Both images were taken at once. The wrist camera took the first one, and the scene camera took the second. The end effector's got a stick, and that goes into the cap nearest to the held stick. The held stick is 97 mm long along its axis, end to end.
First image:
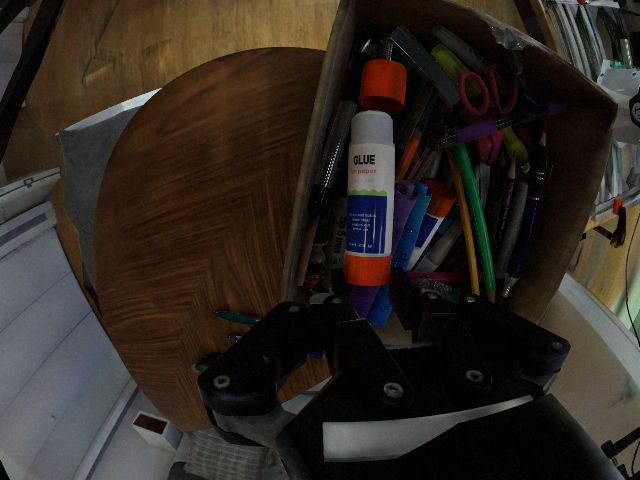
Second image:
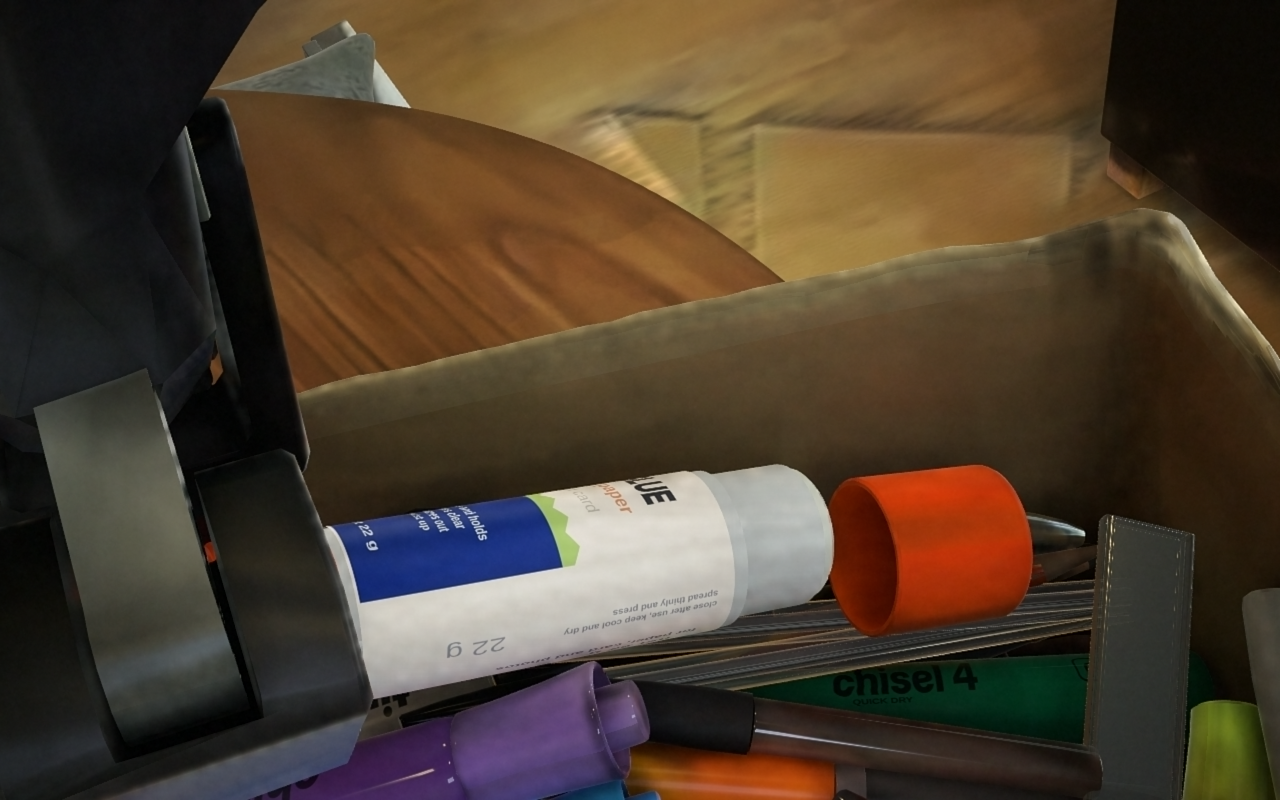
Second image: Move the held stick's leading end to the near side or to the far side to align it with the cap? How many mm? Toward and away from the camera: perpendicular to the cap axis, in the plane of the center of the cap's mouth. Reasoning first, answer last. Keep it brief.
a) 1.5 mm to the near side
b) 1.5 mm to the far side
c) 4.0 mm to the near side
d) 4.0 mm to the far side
The second image: leading end at [801, 531], cap at [860, 557]
The first image: leading end at [372, 116], cap at [381, 104]
Let g be the gap along the axis, d the offset away from the second image's camera, and s the offset downward in the second image
s ≈ -5.5 mm
In the second image it looks 9.1 mm out along the axis: 0.89 g + 0.45 d + 0.01 s = 9.1
In the first image it looks -4.8 mm across the axis (right is positive): -0.73 d + 0.68 s = -4.8
Solving: g = 9.6 mm, d = 1.5 mm
=> a
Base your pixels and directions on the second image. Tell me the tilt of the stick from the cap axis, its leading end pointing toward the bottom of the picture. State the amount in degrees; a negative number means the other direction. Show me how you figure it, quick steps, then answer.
Leading end at [801, 531]
50 mm back along its center line: [525, 576]
If it were straight, that would be at [513, 563]
The difference has a component of 14.4 px toward the bottom of the picture
At about 6.45 px/mm, that's 14.4 / 6.45 = 2.2 mm
Its rear end leans asin(2.2 / 50) = 3° that way, so its leading end points toward the top of the picture
=> -3
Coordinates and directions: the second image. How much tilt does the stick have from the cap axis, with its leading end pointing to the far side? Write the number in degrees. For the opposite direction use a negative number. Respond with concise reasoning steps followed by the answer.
Leading end at [801, 531]
50 mm back along its center line: [525, 576]
If it were straight, that would be at [513, 563]
The difference has a component of 8.4 px to the near side
At about 1.6 px/mm, that's 8.4 / 1.6 = 5.2 mm
Its rear end leans asin(5.2 / 50) = 6° that way, so its leading end points to the far side
=> 6
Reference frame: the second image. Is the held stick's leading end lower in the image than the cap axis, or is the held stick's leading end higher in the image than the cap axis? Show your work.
Leading end at [801, 531], cap at [860, 557]
Gap along the axis ≈ 9.6 mm
Pushed straight in, it lands at [852, 526]
Its miss has a component of 32.5 px toward the top of the picture
Scale that way ≈ 5.93 px/mm
Offset = 32.5 / 5.93 = 5.5 mm
=> higher
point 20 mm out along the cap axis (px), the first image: [378, 135]
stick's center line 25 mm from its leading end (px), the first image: [372, 156]
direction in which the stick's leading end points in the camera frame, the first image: [0.02, -1.00, -0.08]
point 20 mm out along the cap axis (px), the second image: [751, 570]
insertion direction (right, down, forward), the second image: [0.94, -0.07, 0.33]
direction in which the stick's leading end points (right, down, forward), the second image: [0.90, -0.10, 0.43]
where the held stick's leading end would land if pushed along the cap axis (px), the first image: [373, 101]
